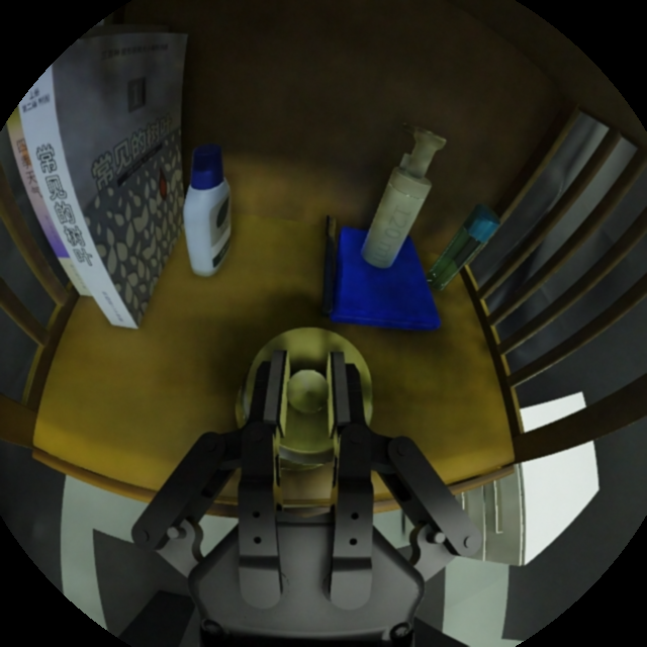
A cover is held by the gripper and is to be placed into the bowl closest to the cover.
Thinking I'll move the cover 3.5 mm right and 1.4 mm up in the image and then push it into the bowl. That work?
Not yet. Swing the cover's top 12 deg right and 20 deg up in the image, pivoting on its bottom. Then make that move, and push it straight in.
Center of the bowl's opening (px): (308, 396)
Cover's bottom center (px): (308, 389)
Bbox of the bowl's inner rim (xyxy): [244, 340, 367, 459]
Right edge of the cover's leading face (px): (371, 394)
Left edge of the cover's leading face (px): (247, 382)
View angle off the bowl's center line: 20 deg
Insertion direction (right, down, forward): [-0.25, 0.53, 0.81]
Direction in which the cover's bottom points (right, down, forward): [-0.03, 0.23, 0.97]
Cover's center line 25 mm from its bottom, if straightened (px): (318, 374)
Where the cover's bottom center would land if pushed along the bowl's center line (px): (303, 398)
